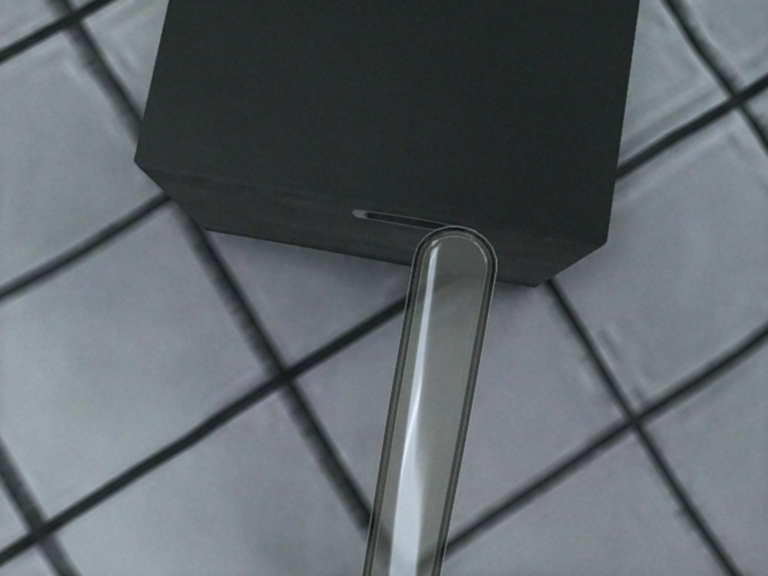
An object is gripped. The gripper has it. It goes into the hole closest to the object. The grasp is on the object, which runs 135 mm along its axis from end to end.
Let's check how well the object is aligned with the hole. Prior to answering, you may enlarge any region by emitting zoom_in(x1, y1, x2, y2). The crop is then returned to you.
zoom_in(270, 130, 640, 500)
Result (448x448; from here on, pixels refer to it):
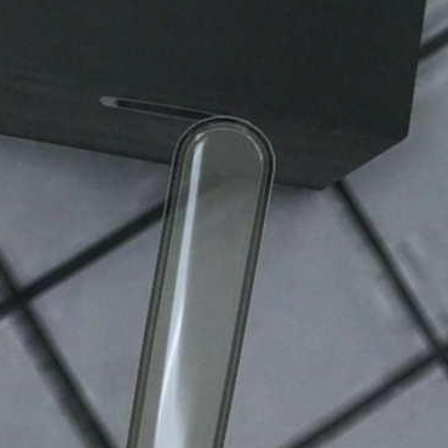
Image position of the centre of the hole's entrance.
(175, 112)
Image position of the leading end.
(231, 117)
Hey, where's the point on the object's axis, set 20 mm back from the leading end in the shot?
(199, 307)
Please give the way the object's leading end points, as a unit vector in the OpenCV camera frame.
[0.16, -0.98, -0.06]
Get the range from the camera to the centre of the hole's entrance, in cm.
10.2 cm
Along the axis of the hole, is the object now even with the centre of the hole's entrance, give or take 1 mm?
yes
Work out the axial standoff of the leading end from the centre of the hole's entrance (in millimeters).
0 mm
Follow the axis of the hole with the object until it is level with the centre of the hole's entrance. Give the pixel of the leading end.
(232, 113)
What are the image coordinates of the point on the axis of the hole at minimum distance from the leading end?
(174, 116)
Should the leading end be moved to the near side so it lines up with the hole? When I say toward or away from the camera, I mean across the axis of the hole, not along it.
no
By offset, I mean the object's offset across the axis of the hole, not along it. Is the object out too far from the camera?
No
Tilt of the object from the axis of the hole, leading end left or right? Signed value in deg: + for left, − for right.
0
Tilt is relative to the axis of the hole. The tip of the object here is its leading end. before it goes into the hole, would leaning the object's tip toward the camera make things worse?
yes
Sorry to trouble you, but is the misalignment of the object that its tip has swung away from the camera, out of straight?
No
